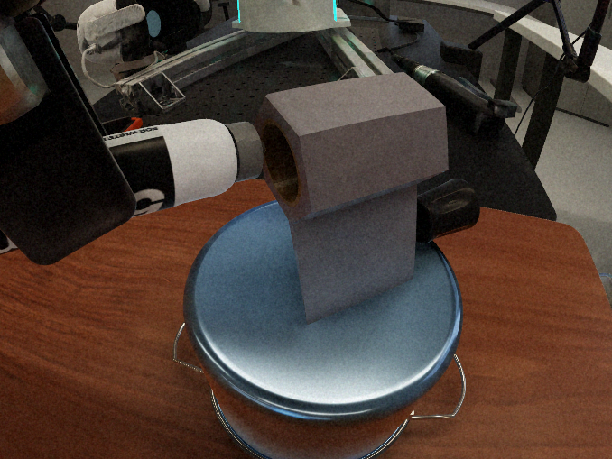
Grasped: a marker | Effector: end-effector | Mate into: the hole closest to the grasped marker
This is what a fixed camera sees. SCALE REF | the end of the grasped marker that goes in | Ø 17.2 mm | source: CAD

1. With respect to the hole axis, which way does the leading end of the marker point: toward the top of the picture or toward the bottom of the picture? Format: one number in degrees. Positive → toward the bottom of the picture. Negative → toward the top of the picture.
+5.1

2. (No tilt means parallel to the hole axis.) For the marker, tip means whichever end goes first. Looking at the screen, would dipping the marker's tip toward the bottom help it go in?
No

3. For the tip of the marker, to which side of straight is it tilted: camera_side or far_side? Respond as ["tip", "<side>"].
["tip", "far_side"]

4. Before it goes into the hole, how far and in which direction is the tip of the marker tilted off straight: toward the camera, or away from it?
9.9° away from the camera

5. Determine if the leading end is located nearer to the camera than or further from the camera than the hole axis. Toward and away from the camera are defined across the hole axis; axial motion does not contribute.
Further

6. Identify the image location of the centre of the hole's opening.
x=279, y=163

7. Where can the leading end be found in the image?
x=264, y=147

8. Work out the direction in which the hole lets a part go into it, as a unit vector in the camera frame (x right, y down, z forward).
[0.94, -0.33, 0.13]

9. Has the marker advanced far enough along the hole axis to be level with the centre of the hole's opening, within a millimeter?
Yes

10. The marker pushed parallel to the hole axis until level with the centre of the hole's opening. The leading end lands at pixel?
x=268, y=146

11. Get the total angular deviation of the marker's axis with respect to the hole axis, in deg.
11.1°
